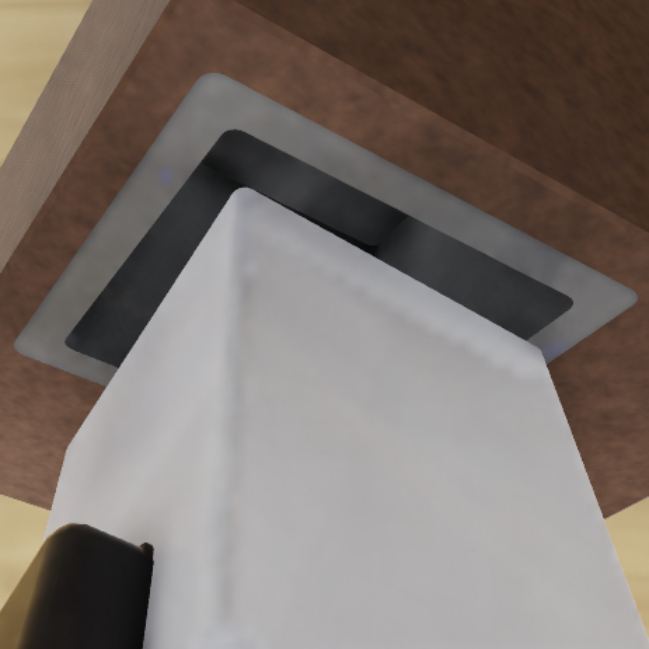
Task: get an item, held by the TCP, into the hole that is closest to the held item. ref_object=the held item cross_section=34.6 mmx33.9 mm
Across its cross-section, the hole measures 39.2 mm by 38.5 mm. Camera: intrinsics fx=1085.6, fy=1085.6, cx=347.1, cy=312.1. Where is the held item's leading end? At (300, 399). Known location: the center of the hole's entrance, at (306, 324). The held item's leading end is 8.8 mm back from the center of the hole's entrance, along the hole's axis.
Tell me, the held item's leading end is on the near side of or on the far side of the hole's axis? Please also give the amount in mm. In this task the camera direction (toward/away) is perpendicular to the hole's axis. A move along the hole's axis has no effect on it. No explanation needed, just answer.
Far side, 0.5 mm

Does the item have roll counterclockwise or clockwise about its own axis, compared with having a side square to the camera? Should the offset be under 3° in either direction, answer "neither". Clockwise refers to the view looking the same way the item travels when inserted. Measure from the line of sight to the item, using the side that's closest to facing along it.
Clockwise

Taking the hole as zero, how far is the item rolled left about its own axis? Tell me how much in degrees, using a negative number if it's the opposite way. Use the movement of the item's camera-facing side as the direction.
0

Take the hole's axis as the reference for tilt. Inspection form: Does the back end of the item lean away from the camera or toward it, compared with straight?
The back end leans 21° toward the camera.

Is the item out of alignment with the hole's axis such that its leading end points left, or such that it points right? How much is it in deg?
Left, 5°

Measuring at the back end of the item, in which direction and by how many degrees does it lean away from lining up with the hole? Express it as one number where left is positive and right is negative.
-5°
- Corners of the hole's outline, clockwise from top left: (229, 124), (579, 301), (358, 461), (60, 345)
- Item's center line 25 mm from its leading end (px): (307, 589)
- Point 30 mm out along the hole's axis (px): (273, 603)
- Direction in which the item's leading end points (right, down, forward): [-0.06, -0.53, 0.85]
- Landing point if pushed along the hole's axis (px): (309, 328)
